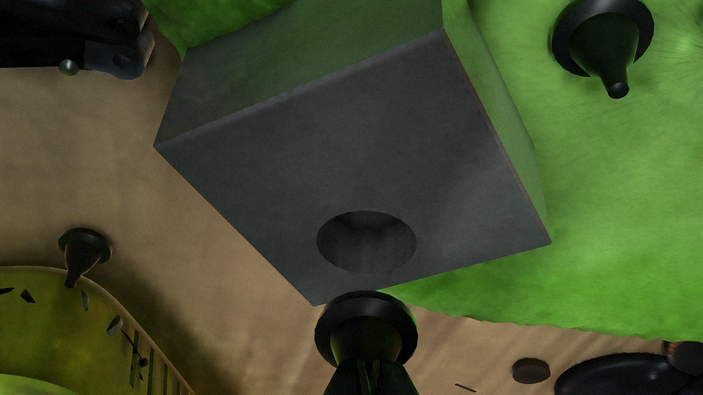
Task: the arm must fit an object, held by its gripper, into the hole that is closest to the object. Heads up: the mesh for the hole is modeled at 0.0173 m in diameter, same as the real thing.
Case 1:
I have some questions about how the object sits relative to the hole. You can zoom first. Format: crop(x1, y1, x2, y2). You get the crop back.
crop(230, 120, 490, 380)
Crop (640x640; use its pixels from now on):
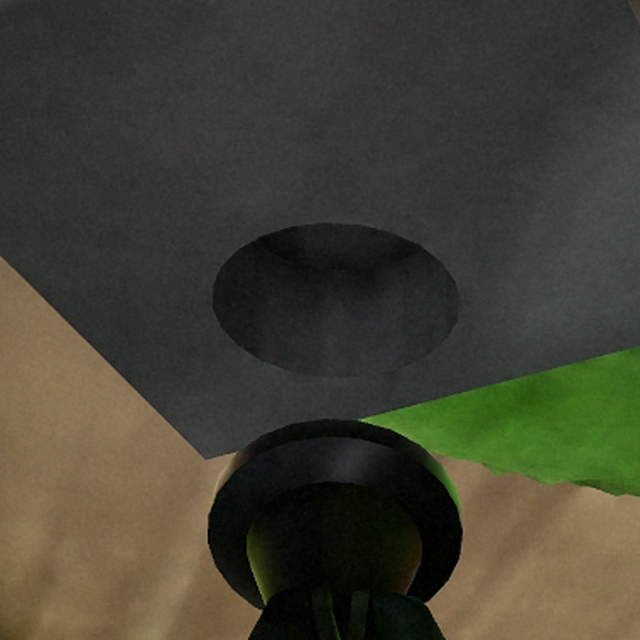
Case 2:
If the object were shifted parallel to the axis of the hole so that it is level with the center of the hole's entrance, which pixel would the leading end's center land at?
[343, 298]
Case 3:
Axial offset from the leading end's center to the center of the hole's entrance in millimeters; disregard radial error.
16.9 mm
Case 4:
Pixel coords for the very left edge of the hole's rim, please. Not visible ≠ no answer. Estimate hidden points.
[211, 299]
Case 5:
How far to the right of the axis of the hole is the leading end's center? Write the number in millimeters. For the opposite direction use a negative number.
0.6
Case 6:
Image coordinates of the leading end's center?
[335, 507]
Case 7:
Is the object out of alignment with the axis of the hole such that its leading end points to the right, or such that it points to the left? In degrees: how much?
0°
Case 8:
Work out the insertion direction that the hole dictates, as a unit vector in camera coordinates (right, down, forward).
[0.05, -0.74, 0.67]
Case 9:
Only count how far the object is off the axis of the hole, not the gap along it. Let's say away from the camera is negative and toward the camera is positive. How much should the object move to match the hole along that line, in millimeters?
-0.7 mm
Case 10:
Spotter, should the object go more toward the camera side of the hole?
No
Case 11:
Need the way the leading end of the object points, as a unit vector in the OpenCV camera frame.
[0.04, -0.51, 0.86]
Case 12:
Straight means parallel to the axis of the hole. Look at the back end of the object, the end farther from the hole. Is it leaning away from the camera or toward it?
Toward it
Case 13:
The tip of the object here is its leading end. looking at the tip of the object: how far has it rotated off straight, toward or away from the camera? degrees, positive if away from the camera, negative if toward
+17°
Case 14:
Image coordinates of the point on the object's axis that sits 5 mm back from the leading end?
[333, 563]
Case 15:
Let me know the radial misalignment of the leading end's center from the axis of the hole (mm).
0.9 mm
